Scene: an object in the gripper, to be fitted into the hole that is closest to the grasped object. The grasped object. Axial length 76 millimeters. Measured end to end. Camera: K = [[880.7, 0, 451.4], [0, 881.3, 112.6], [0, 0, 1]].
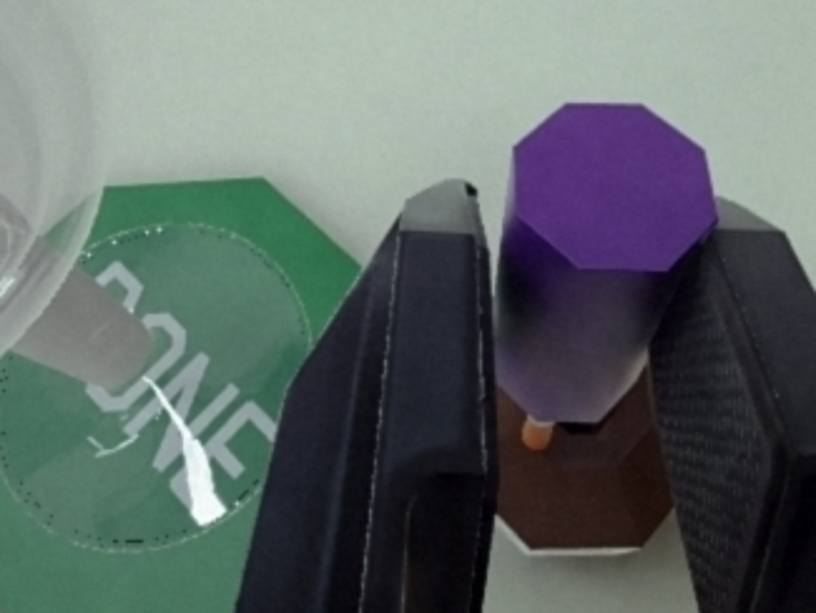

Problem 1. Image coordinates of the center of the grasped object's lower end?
(535, 438)
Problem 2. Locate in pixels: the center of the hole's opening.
(581, 397)
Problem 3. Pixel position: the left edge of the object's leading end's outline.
(521, 438)
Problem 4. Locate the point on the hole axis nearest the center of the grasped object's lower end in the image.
(582, 394)
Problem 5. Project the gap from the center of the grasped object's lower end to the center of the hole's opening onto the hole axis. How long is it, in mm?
Hard to tell when looking along the axis: roughly 0 to 14 mm. A side view would settle it.
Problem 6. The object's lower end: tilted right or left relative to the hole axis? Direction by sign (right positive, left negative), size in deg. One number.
-3
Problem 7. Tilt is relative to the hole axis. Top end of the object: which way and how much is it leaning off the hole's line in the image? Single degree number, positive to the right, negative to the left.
3°
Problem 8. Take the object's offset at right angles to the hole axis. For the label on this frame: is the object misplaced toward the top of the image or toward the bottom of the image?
Bottom
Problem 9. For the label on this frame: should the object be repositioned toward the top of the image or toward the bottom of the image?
Top
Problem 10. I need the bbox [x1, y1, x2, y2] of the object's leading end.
[521, 424, 548, 452]
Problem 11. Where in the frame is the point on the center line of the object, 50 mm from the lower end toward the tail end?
(576, 303)
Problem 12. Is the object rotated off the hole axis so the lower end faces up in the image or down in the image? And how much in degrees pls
down, 9 deg
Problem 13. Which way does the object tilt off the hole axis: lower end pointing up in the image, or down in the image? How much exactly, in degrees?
down, 9 deg
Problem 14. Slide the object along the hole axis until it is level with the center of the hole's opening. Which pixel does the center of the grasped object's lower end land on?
(534, 440)
